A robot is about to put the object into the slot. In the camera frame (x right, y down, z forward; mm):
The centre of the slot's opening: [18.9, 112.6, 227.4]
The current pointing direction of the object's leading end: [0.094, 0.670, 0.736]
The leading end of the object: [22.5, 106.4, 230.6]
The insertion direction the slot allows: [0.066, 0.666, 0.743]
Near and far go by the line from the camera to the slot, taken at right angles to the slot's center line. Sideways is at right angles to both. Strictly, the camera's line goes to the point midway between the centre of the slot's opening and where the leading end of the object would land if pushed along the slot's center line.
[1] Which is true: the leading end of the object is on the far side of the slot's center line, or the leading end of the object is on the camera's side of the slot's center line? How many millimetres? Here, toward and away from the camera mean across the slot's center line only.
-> far side, 6.9 mm
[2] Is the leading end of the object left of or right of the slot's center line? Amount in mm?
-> right, 3.3 mm
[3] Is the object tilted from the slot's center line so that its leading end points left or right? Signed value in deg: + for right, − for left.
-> 2
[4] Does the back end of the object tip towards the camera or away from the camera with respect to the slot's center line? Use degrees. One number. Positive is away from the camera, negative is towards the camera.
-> 0
